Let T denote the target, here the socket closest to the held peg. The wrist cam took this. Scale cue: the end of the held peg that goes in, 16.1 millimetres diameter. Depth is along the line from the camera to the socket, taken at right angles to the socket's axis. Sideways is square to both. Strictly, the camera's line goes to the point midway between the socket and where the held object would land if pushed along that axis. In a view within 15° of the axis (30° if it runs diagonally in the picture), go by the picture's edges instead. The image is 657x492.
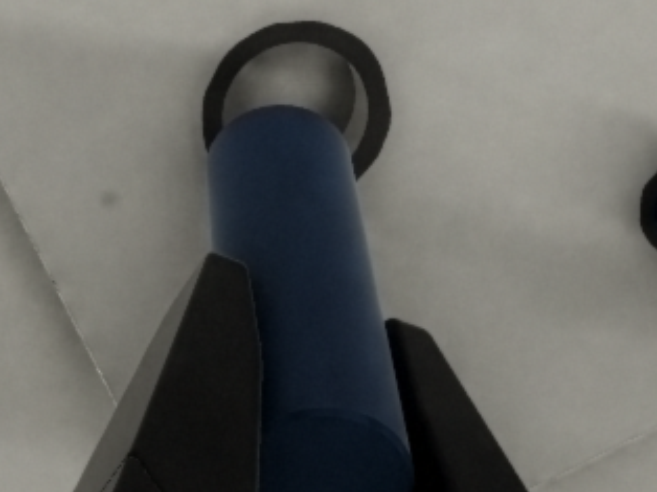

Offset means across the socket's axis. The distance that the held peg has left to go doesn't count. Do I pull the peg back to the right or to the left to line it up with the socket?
right

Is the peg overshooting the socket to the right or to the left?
left

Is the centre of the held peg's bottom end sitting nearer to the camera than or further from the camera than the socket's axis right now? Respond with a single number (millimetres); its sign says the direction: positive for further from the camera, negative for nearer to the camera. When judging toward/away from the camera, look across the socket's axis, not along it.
1.0

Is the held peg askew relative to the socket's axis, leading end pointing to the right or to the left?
right

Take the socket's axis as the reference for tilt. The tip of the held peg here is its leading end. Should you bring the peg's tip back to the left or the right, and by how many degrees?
The left, 11.7°

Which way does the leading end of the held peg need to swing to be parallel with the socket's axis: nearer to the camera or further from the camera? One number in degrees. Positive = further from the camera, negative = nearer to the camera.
11.0

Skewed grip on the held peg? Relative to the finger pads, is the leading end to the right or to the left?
right
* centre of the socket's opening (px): [296, 115]
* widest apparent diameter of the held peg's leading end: 145 px
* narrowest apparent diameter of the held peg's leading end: 123 px
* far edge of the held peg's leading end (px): [312, 217]
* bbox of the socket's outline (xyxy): [223, 42, 370, 186]
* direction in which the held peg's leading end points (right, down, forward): [-0.02, -0.44, 0.90]
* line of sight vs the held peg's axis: 32.7°
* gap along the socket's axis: 8.5 mm
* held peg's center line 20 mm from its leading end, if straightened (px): [310, 224]
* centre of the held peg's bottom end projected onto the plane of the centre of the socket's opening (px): [265, 143]
